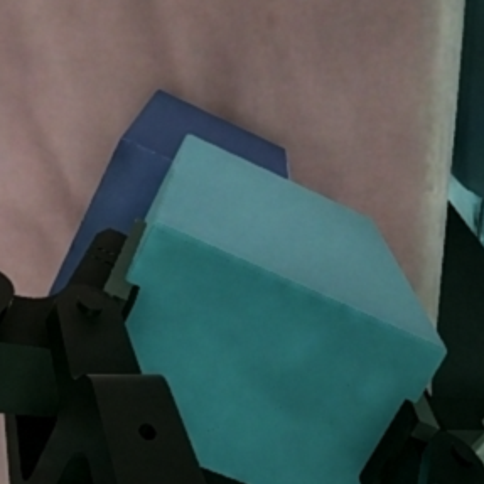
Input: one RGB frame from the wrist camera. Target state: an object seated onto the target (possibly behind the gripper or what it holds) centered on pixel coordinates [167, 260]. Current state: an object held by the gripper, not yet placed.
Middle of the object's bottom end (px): (236, 263)
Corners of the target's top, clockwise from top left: (120, 135), (296, 216), (209, 370), (43, 302)
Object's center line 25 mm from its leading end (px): (236, 304)
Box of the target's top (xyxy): [43, 135, 296, 370]
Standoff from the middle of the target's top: 6.3 mm
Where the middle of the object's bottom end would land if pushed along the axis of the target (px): (237, 253)
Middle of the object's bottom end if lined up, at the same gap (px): (164, 270)
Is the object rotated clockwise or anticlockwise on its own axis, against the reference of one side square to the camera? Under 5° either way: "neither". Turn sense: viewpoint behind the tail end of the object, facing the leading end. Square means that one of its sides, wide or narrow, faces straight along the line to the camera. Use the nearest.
Clockwise
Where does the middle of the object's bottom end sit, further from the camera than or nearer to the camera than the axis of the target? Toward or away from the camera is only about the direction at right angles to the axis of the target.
Nearer
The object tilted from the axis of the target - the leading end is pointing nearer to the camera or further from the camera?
Further
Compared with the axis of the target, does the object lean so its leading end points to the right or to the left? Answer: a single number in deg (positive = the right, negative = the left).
-1
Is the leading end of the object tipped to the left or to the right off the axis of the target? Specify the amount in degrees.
1° left
